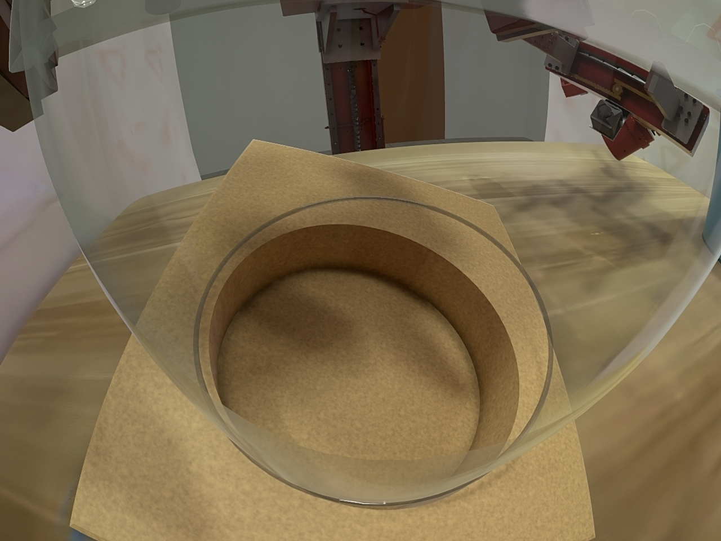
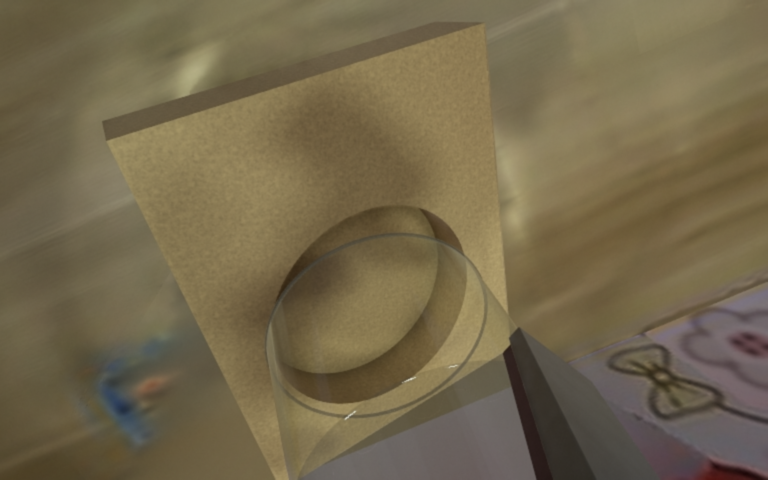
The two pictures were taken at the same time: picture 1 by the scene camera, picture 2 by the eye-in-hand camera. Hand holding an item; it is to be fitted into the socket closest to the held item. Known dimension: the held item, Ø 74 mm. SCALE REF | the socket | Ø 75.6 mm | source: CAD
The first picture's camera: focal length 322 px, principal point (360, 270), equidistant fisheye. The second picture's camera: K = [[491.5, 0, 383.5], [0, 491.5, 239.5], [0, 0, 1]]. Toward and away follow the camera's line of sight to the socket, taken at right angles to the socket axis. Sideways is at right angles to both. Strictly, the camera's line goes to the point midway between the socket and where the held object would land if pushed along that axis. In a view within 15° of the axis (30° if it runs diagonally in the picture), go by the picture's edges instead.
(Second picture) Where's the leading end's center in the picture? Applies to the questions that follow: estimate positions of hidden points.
(381, 333)

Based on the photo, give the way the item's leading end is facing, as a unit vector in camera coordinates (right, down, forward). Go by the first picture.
[-0.03, 0.68, 0.73]

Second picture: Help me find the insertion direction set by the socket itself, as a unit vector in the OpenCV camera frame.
[-0.49, -0.36, 0.79]

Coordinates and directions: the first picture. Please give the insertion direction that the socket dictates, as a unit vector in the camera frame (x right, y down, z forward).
[-0.28, 0.67, 0.69]

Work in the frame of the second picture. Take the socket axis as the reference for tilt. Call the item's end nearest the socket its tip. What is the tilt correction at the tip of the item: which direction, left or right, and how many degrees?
Left, 14°

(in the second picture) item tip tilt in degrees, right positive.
14

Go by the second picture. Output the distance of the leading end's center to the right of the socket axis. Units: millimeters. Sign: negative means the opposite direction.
-4.7

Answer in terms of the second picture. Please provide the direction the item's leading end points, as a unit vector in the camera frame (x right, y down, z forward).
[-0.27, -0.47, 0.84]

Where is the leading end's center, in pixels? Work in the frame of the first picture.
(378, 306)

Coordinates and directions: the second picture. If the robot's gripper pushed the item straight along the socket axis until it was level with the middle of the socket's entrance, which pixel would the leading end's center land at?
(367, 318)

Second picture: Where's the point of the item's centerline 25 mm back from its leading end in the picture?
(405, 389)

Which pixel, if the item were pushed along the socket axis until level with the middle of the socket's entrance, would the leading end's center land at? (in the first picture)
(363, 333)

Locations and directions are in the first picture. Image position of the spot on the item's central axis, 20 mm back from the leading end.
(387, 226)

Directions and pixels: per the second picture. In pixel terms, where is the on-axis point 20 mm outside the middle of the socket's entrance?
(409, 340)

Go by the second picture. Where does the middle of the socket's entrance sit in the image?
(378, 310)

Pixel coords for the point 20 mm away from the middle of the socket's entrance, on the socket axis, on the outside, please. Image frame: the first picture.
(420, 275)

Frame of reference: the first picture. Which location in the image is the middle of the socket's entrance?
(384, 334)
